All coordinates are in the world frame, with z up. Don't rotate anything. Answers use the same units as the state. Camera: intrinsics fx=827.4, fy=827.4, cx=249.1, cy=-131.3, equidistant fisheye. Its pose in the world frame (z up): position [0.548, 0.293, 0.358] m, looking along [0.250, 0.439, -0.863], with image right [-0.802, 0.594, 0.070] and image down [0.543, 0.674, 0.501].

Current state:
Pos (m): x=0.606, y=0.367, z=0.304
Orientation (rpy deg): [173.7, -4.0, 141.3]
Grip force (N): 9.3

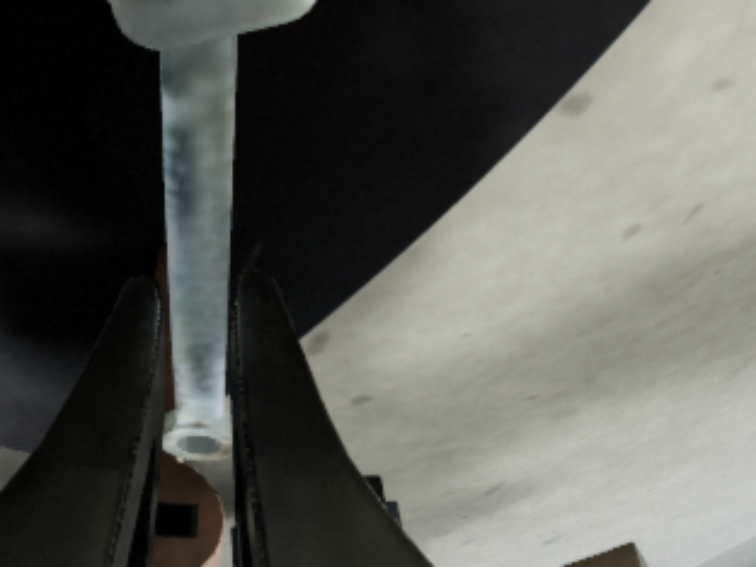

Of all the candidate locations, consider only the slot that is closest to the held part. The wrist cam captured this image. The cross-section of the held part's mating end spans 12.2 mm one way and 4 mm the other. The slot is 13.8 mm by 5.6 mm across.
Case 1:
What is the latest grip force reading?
9.3 N
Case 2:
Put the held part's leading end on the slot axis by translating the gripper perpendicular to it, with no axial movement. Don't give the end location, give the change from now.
x=0.007, y=-0.006, z=0.009
